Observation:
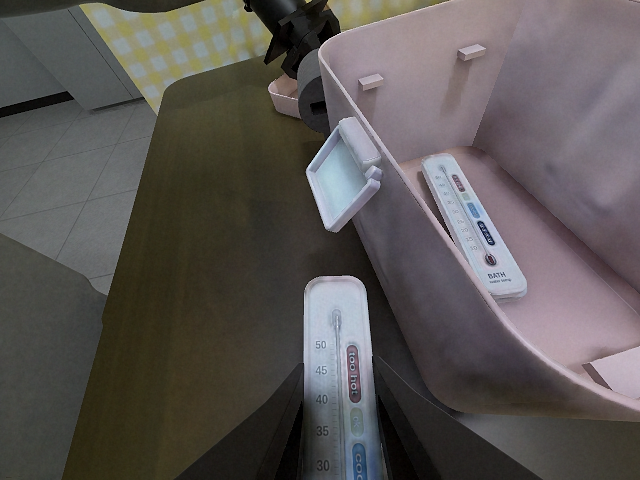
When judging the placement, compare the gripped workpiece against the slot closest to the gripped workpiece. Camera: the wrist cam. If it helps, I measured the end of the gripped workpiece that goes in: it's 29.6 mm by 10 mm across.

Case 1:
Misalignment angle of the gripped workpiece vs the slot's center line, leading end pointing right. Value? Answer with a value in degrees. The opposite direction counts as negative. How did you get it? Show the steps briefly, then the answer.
Leading end at [334, 278]
50 mm back along its center line: [339, 394]
If it were straight, that would be at [347, 393]
The difference has a component of 9.3 px left
At about 2.47 px/mm, that's 9.3 / 2.47 = 3.8 mm
Its rear end leans asin(3.8 / 50) = 4° that way, so its leading end points right
=> 4

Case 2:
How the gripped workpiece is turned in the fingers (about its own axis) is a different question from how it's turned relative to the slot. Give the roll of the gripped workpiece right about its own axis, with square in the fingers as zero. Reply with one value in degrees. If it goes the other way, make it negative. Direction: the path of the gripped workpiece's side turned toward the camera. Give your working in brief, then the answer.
Across its leading end, its midline runs from [312, 278] to [356, 277]
Square in the fingers, that would run from [312, 279] to [356, 277]
So it's rolled about 1° right
=> 1

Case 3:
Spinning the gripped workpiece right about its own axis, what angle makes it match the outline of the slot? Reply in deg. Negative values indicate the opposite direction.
-6

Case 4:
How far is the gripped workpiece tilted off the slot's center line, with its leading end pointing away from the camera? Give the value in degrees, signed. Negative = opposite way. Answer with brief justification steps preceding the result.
If it were straight, the gripped workpiece would be seen about 64° from end-on
It's seen about 73° from end-on
Its rear end leans 73 - 64 = 9° away from the camera, so its leading end points toward the camera
=> -9
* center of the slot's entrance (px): [328, 106]
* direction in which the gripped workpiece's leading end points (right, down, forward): [-0.02, -0.91, 0.42]
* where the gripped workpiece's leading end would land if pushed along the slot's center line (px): [314, 108]
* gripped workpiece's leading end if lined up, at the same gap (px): [357, 275]
